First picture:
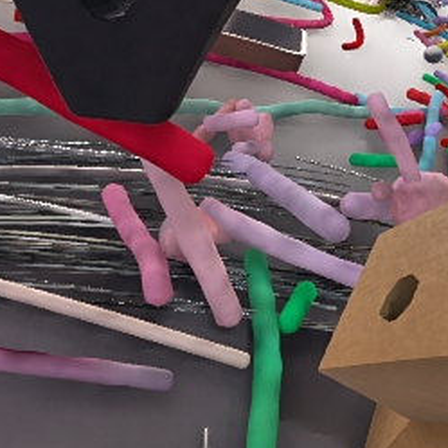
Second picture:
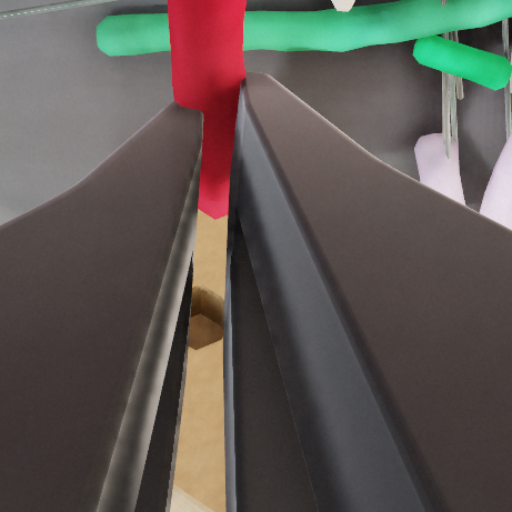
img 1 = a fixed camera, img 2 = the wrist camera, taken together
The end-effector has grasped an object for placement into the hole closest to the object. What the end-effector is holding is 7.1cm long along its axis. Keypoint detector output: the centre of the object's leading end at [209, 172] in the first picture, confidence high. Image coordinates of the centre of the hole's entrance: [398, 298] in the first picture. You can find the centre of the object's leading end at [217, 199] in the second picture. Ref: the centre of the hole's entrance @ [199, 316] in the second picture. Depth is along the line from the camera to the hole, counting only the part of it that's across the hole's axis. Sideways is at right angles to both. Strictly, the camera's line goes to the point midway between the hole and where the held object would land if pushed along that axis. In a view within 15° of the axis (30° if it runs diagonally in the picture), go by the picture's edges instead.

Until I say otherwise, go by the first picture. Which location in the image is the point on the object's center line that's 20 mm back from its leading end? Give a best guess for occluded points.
[94, 101]
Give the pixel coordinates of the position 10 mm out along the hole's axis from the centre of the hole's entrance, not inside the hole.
[346, 264]
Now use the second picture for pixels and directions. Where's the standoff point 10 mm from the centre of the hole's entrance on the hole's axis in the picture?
[199, 287]
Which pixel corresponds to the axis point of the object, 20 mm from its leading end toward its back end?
[219, 112]
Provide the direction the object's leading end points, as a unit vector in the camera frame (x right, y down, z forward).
[0.00, 0.55, 0.84]
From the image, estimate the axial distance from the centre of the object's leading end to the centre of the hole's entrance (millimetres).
34.5
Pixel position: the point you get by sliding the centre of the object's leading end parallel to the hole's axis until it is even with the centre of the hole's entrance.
[212, 318]
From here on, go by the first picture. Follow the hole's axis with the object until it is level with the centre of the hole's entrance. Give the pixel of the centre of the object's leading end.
[399, 289]
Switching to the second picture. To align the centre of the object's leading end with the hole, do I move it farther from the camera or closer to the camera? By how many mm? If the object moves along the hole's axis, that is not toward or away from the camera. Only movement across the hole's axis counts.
0.2 mm farther
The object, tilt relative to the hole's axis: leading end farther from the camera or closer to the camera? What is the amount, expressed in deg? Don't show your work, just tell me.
4.2 degrees farther
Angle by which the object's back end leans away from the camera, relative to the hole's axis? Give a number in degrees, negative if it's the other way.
-4.2
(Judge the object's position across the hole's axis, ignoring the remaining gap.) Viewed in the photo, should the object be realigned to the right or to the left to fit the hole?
Left
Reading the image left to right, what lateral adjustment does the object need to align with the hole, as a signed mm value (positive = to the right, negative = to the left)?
-2.0 mm
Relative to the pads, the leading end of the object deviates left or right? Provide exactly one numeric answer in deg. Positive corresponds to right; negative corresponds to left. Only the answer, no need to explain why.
2.2
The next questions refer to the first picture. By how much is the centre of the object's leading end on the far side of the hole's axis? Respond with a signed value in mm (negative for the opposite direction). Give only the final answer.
1.6
